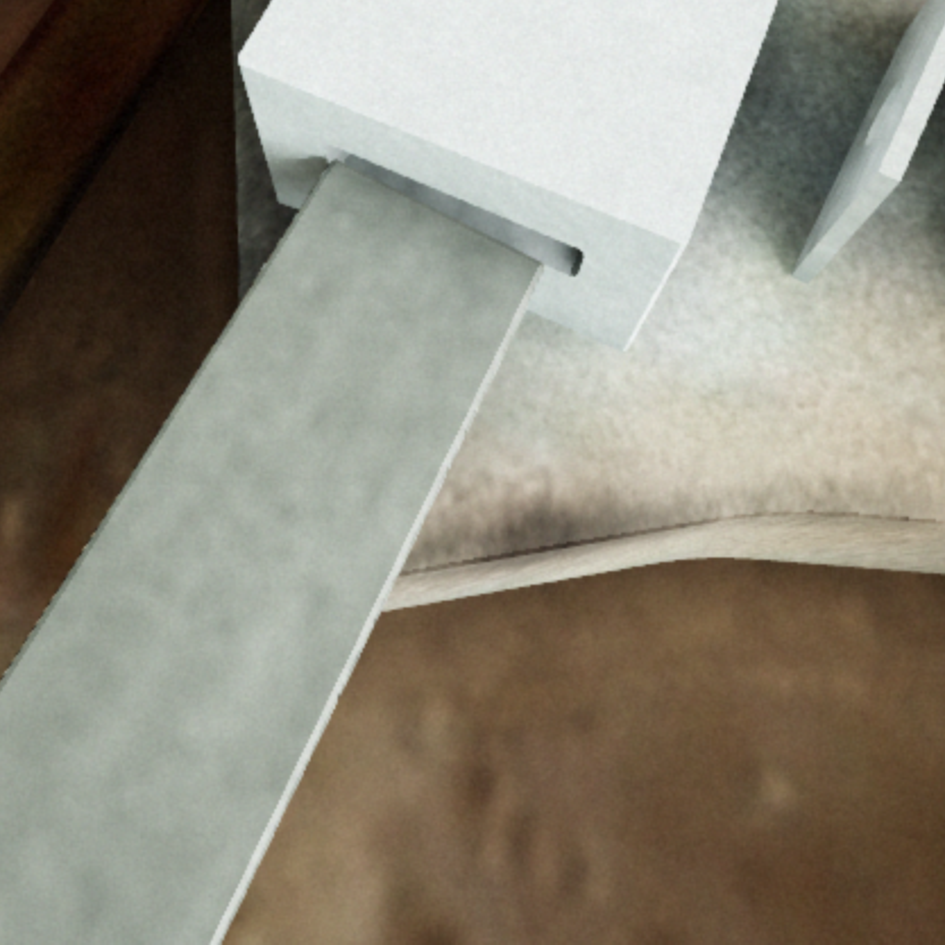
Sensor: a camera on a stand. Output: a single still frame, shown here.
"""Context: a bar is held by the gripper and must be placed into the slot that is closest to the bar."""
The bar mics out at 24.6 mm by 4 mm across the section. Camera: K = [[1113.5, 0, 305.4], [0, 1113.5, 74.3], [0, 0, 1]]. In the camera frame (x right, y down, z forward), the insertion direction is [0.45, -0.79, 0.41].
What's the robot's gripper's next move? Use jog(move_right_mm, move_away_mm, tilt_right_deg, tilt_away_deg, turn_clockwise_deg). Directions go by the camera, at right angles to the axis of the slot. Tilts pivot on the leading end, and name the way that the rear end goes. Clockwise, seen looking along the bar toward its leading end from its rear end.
jog(1.1, -1.3, 3, 6, -4)
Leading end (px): (435, 215)
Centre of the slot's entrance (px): (449, 210)
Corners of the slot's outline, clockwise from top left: (324, 142), (586, 251), (576, 278), (330, 173)
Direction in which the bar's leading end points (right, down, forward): [0.49, -0.72, 0.49]
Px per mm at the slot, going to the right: 9.8
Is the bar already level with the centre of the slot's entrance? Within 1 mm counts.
Yes
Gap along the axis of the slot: 0.7 mm
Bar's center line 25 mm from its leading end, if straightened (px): (328, 437)
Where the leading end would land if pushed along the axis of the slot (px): (438, 209)
